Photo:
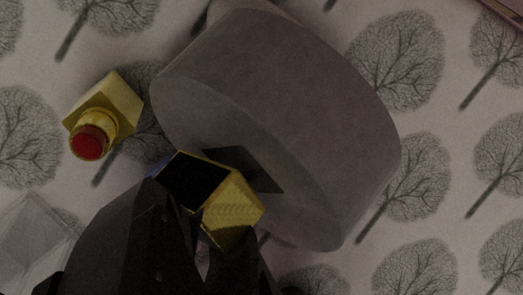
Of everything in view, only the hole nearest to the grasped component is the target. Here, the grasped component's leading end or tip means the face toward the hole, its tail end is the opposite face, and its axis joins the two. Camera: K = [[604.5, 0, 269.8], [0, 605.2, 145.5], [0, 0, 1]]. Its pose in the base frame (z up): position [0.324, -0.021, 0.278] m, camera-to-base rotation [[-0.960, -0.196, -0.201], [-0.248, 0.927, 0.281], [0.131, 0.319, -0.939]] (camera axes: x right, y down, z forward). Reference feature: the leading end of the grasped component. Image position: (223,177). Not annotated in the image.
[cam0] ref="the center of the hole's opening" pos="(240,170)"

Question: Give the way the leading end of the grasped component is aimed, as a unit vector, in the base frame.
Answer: [-0.52, -0.71, -0.48]
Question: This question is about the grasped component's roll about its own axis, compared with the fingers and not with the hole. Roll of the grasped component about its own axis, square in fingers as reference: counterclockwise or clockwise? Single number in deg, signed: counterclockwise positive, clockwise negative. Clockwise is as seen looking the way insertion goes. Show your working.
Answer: Across its leading end, its midline runs from (208,157) to (238,196)
Square in the fingers, that would run from (205,156) to (241,197)
So it's rolled about 10° clockwise
Final answer: -10
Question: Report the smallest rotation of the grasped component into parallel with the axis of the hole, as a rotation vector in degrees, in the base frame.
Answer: [1, 0, -1]
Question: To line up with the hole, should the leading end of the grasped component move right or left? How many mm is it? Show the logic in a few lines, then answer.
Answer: Leading end at (223,177), hole at (240,170)
Gap along the axis ≈ 5.2 mm
Pushed straight in, it lands at (233,166)
Its miss has a component of 7.9 px left
Scale that way ≈ 2.84 px/mm
Offset = 7.9 / 2.84 = 2.8 mm
Final answer: 2.8 mm right
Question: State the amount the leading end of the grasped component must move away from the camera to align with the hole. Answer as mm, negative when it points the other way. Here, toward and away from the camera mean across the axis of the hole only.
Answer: -2.6
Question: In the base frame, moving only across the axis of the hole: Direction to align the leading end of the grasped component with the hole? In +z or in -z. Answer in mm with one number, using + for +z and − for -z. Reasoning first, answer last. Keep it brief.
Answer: Move right ≈ 2.8 mm, along [-0.85, 0.44, 0.30]
Move away from the camera ≈ -2.6 mm, along [0.01, 0.58, -0.82]
z: 2.8 × 0.3 + -2.6 × -0.82 = 3.0 mm
Final answer: 3.0
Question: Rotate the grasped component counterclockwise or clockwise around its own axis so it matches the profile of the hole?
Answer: Counterclockwise
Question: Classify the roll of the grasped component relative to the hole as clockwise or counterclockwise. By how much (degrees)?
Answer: 19 degrees clockwise
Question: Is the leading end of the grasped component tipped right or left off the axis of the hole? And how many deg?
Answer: 1 degree left
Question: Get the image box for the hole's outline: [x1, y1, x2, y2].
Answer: [200, 144, 285, 193]
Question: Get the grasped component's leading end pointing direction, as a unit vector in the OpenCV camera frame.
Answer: [0.61, -0.71, 0.35]
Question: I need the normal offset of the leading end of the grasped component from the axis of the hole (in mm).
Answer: 3.8
